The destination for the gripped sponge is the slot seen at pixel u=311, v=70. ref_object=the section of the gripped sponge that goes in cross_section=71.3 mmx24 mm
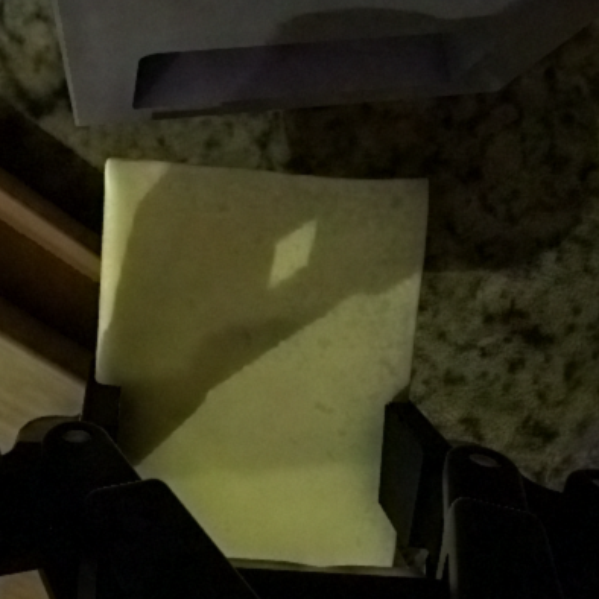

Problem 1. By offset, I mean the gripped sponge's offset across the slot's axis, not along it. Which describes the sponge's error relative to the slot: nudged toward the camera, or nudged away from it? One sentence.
It's nudged away from the camera.
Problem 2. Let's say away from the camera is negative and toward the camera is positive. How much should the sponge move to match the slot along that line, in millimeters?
+16.3 mm
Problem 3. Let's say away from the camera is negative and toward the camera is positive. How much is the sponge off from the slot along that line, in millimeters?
-16.3 mm
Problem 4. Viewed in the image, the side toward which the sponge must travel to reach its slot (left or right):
Right
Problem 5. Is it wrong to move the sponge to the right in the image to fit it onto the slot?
No
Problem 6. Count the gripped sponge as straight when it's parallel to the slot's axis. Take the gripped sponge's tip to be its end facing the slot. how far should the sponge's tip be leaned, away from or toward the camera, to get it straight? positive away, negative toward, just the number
+10°
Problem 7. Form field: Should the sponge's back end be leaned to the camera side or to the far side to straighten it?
The back end should be leaned 10° to the camera side.
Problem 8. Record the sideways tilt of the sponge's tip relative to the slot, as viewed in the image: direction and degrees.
Right, 12°
